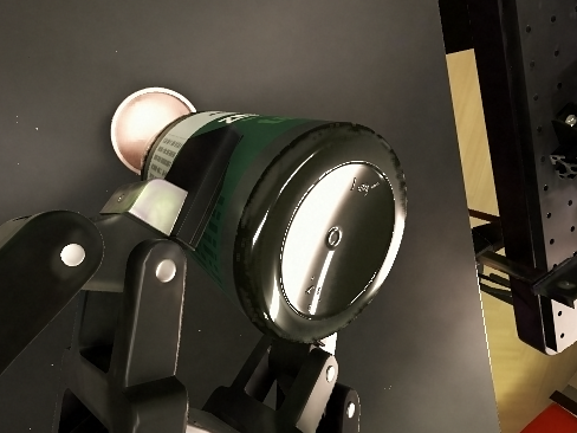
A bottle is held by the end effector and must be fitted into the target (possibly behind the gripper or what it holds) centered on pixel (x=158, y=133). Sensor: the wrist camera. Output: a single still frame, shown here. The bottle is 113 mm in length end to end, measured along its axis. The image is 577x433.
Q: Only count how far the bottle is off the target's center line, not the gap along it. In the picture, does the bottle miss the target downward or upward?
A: It misses downward in the picture.
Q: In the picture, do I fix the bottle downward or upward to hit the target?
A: Fix it upward in the picture.
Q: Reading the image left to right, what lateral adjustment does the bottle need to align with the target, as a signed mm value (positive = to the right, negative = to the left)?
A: -12 mm
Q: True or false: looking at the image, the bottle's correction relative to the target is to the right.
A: False
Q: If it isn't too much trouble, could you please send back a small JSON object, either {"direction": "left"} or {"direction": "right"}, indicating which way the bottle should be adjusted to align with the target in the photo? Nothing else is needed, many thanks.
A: {"direction": "left"}
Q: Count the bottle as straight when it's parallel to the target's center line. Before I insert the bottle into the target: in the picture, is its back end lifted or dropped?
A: Dropped
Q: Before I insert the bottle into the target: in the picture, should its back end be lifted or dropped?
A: Lifted
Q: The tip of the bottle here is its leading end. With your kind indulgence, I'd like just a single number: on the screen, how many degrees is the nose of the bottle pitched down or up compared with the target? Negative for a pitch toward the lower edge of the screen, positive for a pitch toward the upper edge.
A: +4.2°
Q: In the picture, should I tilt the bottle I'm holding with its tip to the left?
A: No
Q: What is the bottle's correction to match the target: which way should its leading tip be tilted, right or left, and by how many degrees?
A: Right, 14.7 degrees
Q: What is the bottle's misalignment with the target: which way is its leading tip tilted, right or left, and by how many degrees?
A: Left, 14.7 degrees
